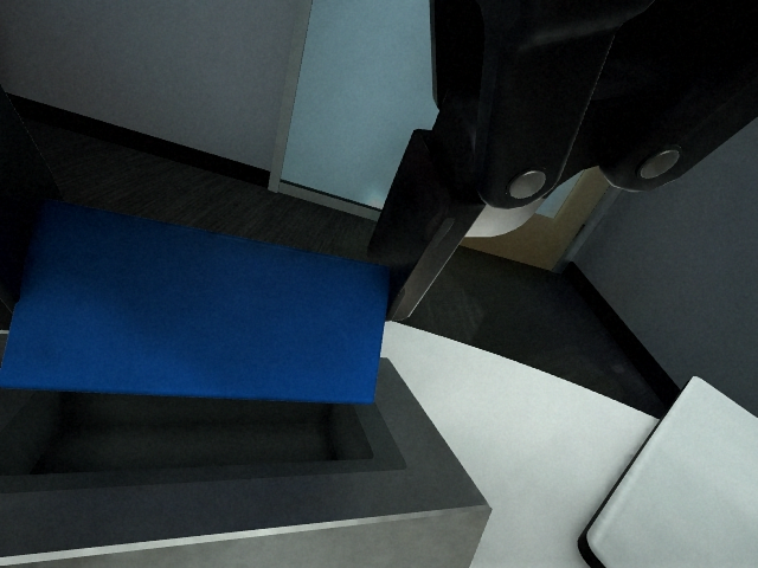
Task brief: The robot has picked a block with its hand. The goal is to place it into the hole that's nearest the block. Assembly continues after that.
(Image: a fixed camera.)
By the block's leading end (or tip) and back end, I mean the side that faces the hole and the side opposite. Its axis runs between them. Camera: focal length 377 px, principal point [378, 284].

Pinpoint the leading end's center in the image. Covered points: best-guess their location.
[217, 381]
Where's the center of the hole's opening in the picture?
[213, 407]
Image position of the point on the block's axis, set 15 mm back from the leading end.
[230, 309]
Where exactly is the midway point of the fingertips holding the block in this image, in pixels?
[234, 296]
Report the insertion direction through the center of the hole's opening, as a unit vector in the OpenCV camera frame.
[-0.24, 0.94, 0.25]
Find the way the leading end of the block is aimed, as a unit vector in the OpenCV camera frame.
[-0.14, 0.99, -0.09]
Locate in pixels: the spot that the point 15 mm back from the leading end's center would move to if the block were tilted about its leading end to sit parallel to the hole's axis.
[227, 314]
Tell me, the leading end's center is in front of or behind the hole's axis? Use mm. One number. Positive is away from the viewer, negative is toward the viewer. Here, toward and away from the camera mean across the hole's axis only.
-0.5
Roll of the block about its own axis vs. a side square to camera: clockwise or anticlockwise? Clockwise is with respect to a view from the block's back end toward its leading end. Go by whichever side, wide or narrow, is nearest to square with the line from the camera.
anticlockwise
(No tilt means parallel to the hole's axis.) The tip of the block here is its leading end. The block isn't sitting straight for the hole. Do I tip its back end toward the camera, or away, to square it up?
Toward
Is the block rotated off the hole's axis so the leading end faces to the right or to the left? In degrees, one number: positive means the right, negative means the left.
-1.5
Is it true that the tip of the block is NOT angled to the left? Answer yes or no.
no
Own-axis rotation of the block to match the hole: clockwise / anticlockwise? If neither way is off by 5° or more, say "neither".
neither
